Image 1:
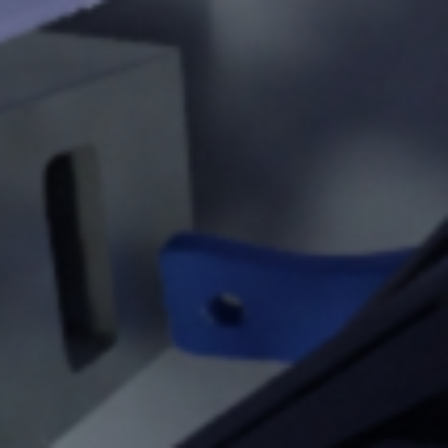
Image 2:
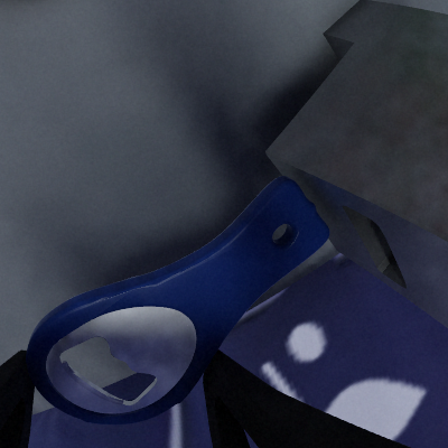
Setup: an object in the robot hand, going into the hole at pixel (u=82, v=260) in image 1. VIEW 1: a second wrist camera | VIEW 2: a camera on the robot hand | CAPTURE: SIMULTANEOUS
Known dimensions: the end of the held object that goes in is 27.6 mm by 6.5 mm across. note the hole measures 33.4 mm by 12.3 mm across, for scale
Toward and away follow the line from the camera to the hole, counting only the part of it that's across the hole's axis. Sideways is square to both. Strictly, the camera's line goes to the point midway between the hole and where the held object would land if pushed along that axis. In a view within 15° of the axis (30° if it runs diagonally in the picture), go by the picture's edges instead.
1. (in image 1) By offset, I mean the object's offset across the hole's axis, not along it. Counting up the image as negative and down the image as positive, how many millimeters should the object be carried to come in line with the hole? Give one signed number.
-2 mm
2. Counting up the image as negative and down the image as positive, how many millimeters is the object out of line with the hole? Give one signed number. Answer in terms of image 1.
+2 mm
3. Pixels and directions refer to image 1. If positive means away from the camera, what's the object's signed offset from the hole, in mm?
+22 mm
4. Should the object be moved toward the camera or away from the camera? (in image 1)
toward the camera
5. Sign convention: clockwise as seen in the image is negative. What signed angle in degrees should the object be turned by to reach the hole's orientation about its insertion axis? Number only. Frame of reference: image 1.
-11
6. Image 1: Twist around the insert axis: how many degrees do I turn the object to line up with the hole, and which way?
11°, clockwise
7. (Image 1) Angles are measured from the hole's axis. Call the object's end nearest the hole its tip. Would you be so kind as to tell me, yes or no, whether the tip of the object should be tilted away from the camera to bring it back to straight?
Yes
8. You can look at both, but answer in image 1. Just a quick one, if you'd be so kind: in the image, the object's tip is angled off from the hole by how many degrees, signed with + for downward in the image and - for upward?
+2°
